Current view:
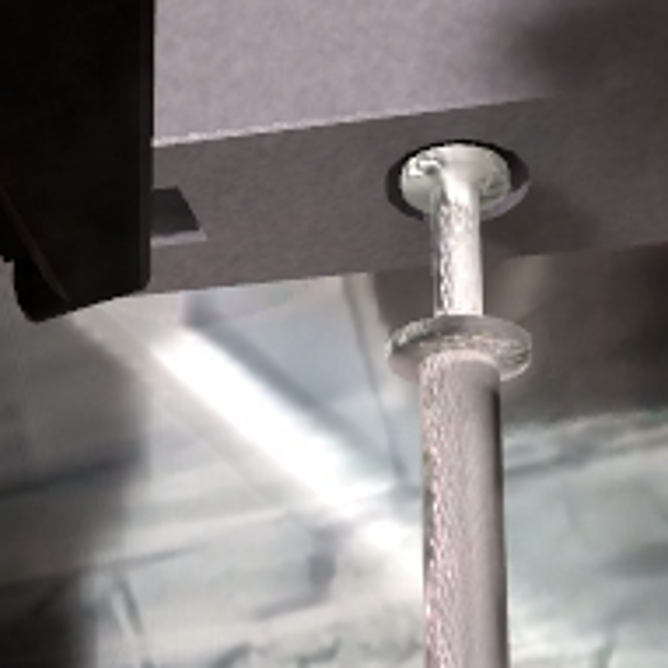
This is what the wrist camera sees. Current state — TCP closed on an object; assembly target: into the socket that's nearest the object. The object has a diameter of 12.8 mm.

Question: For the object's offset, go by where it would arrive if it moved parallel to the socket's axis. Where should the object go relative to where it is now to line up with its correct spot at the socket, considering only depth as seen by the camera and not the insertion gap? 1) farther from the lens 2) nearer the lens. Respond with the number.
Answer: 1
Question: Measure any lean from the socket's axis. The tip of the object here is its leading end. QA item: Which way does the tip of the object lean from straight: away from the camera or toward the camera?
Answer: The tip leans 4° toward the camera.
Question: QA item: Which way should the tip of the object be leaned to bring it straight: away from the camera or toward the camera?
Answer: The tip should be leaned 4° away from the camera.
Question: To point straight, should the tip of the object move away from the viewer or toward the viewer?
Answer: away
